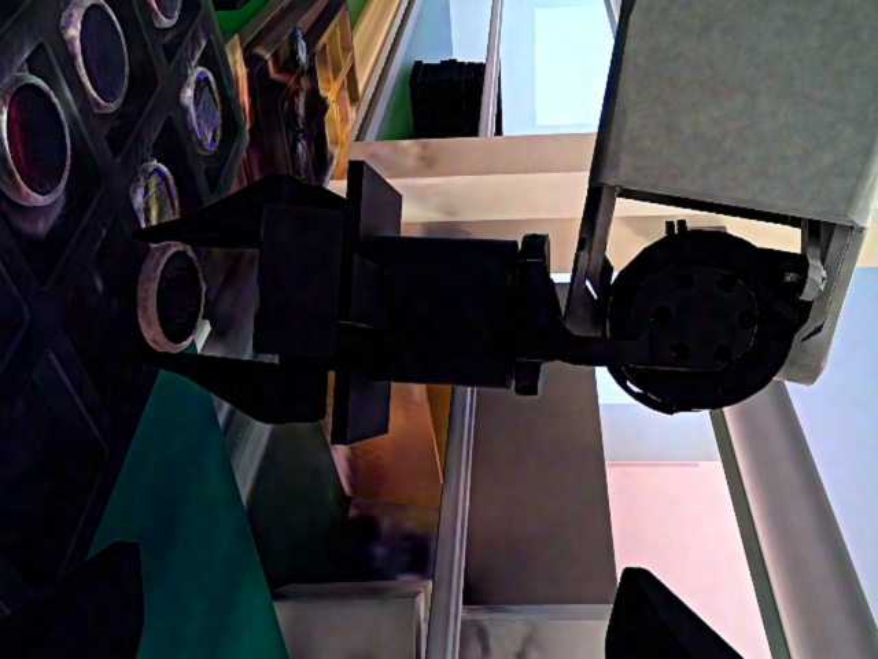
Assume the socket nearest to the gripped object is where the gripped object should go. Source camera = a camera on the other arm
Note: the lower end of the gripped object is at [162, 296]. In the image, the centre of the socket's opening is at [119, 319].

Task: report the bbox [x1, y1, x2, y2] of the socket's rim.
[60, 209, 165, 431]

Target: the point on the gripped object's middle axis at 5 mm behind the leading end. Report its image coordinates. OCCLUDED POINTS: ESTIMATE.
[173, 297]

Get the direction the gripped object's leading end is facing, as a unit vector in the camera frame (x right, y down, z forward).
[-0.98, -0.05, 0.19]

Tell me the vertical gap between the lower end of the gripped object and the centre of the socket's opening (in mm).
16 mm

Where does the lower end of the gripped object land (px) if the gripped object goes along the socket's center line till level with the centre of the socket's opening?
[125, 297]

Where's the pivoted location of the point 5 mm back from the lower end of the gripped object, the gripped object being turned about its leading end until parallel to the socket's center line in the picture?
[174, 296]

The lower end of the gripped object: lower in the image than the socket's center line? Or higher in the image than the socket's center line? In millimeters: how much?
Higher, 9 mm

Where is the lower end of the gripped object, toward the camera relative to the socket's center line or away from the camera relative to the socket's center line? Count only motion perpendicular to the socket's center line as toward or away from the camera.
Away

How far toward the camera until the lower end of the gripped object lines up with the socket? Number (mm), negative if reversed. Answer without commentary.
5

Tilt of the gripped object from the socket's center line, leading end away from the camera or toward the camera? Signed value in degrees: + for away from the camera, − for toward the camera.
5

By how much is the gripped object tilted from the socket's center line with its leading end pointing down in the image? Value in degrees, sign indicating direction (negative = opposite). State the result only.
-4

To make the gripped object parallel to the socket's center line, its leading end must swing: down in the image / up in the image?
Down
